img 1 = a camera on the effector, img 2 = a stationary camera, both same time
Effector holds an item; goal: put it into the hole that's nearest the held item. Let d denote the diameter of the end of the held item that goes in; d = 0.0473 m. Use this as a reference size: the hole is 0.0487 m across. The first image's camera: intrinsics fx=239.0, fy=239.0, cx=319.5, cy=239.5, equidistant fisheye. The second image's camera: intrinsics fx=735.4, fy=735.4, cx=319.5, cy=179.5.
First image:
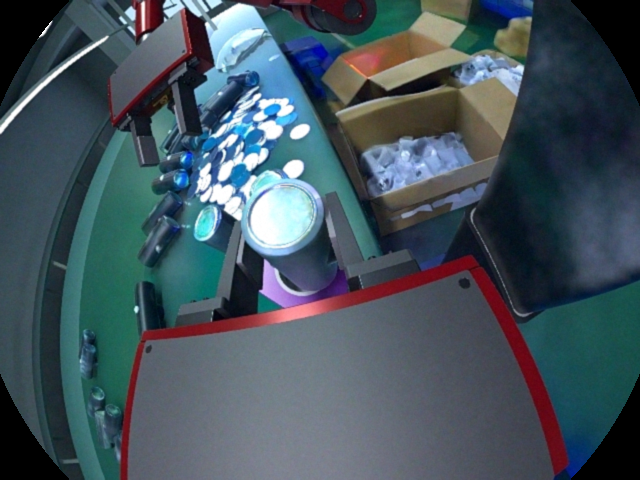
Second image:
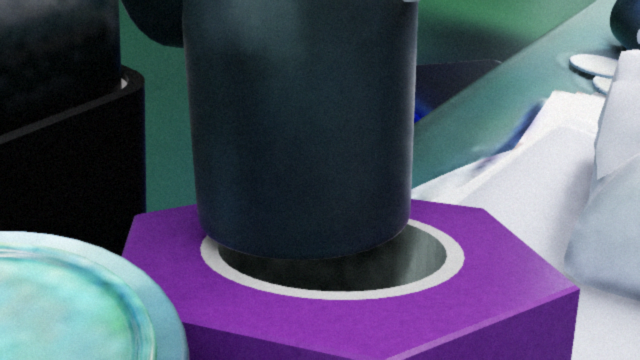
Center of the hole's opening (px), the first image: (302, 267)
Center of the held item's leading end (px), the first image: (312, 267)
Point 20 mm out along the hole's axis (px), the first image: (299, 263)
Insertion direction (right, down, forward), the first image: [0.06, 0.26, 0.96]
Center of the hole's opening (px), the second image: (332, 245)
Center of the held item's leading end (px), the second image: (304, 215)
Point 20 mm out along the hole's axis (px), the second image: (335, 155)
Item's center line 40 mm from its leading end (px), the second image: (300, 37)
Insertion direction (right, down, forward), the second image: [-0.03, 0.97, 0.26]
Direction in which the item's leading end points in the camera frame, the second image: [0.01, 0.93, 0.38]
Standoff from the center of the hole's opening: 4.1 mm
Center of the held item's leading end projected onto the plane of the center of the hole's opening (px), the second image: (304, 232)
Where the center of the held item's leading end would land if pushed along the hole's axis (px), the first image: (313, 267)
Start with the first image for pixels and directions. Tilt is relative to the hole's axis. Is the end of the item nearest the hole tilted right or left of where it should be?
right
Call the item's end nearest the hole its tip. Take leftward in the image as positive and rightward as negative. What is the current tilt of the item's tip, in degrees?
-4.1°
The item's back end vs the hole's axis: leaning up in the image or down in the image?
Up
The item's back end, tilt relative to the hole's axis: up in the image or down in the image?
Up
